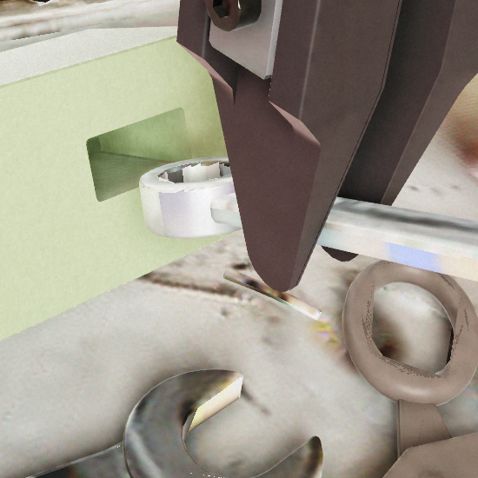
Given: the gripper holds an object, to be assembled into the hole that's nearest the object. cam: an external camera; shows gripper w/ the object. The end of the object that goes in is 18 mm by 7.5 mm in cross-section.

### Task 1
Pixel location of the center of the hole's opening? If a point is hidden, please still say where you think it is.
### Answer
(141, 153)
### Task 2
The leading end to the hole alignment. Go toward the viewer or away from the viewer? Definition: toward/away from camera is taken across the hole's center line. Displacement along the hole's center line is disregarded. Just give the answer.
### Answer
away
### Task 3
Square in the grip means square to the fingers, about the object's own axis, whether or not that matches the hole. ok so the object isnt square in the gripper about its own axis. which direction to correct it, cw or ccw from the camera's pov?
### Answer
ccw
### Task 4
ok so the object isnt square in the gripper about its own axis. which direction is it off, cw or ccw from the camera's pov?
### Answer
cw
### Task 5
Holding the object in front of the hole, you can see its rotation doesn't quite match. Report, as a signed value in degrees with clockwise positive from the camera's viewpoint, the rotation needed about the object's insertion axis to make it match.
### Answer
-3 degrees
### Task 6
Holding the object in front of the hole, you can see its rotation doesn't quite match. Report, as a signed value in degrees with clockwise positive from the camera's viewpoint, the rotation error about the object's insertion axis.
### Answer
+3 degrees
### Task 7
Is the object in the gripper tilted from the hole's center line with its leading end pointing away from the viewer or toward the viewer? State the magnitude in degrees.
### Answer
0°
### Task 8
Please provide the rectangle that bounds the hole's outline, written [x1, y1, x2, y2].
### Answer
[84, 106, 193, 203]
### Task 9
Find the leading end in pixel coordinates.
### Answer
(164, 188)
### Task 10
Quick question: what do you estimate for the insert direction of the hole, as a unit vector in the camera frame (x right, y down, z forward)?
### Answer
[-0.58, -0.03, 0.81]
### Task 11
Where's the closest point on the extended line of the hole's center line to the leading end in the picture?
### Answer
(194, 160)
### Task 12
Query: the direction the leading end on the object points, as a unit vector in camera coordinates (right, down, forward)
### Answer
[-0.58, -0.03, 0.81]
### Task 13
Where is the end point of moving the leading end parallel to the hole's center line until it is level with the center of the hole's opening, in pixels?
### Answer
(112, 178)
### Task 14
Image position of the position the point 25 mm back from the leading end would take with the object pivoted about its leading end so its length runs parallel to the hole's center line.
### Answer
(279, 210)
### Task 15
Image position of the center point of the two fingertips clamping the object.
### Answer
(292, 271)
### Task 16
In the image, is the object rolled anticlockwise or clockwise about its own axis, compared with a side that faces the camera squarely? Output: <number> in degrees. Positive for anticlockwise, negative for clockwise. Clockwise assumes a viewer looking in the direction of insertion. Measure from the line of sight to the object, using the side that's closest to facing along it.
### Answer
23
